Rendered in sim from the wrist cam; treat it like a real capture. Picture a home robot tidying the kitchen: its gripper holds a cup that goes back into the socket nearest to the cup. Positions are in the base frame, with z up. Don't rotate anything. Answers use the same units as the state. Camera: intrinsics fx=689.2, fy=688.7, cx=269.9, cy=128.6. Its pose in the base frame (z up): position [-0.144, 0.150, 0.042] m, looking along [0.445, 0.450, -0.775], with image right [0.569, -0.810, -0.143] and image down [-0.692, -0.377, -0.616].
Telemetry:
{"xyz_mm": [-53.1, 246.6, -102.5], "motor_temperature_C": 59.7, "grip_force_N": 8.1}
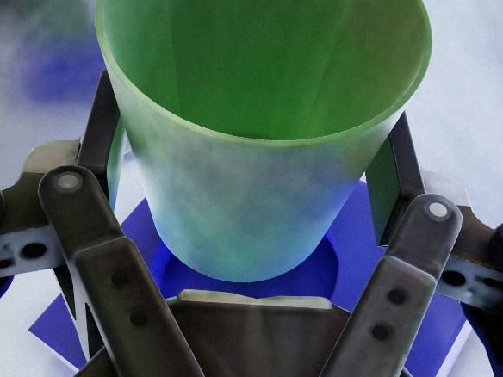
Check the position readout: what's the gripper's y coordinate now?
246.6 mm
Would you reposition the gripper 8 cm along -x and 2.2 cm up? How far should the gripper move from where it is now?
[-80.0, 0.0, 22.0]
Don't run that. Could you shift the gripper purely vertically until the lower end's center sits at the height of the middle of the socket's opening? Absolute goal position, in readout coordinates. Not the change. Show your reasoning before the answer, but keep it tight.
Now at [-53.1, 246.6, -102.5]
Move by [0.0, 0.0, -9.6]
x: -53.1 + 0.0 = -53.1
y: 246.6 + 0.0 = 246.6
z: -102.5 - 9.6 = -112.1
=> [-53.1, 246.6, -112.1]
